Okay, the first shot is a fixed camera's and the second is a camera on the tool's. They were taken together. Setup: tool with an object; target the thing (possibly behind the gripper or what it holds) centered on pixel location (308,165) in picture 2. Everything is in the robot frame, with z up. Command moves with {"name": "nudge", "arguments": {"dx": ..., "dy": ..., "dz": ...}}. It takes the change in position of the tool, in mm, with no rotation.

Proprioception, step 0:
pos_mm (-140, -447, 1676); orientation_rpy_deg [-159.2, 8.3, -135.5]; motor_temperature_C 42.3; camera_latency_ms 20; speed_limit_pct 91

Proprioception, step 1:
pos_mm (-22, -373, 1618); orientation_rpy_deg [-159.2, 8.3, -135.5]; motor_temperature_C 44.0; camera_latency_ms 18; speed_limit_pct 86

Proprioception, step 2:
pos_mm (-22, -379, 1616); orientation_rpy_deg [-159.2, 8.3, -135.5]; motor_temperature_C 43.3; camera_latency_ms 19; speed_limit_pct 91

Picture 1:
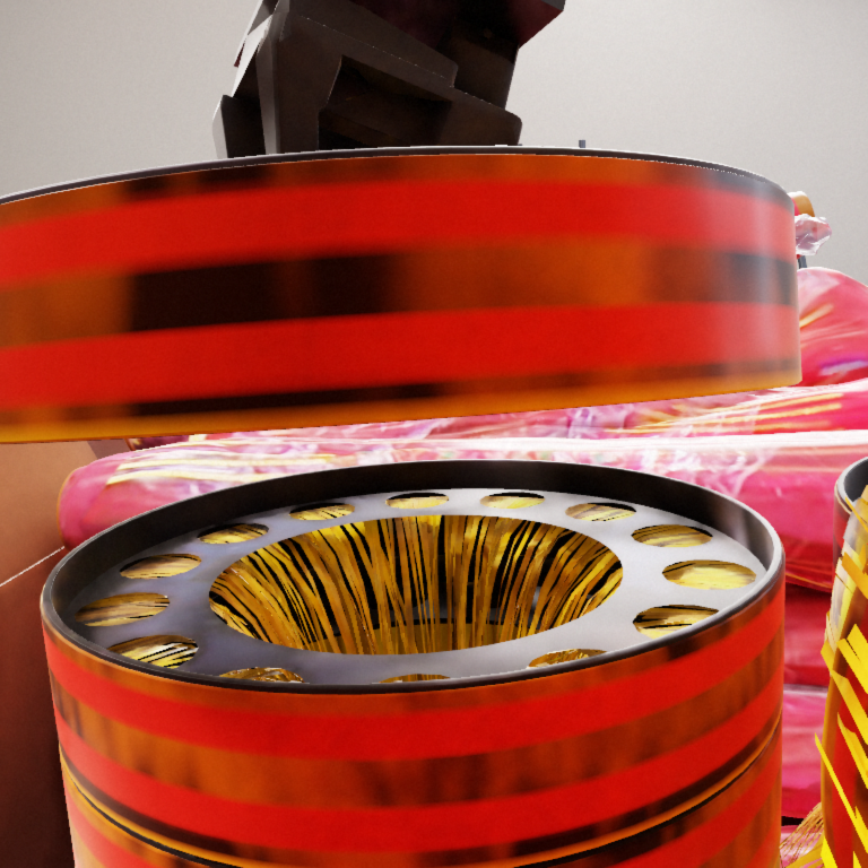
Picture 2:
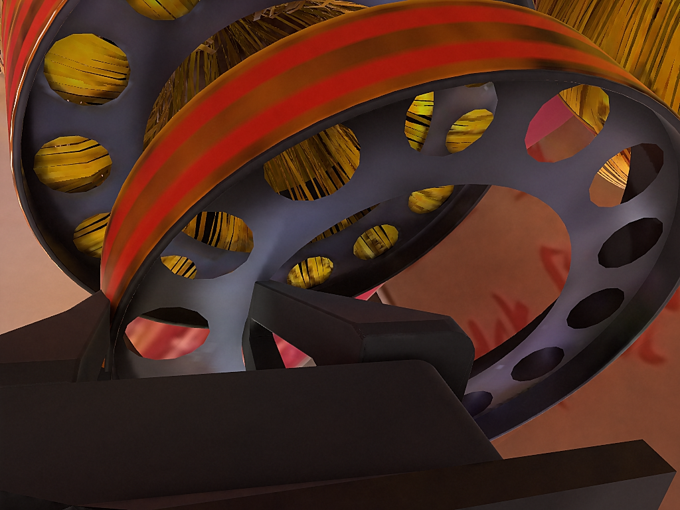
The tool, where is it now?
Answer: (-22, -379, 1616)
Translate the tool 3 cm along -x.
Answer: {"name": "nudge", "arguments": {"dx": -30, "dy": 0, "dz": 0}}
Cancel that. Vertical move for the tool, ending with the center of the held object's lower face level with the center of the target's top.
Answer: {"name": "nudge", "arguments": {"dx": 0, "dy": 0, "dz": -33}}
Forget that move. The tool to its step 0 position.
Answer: {"name": "nudge", "arguments": {"dx": -118, "dy": -68, "dz": 60}}
